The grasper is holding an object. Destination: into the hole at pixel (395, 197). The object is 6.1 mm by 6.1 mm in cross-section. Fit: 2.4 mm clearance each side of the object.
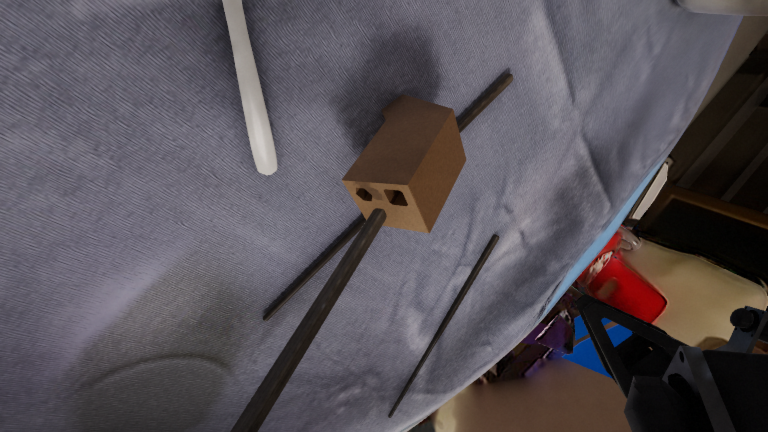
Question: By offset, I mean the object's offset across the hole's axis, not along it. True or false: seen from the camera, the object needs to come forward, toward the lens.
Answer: True
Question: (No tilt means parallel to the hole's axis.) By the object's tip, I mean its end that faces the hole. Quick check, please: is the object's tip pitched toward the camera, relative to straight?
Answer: No
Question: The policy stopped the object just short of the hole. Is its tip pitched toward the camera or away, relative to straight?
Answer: Its tip is pitched away from the camera.
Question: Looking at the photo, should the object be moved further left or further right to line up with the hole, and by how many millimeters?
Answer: Further right, 2.5 mm
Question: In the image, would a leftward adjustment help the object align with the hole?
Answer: No
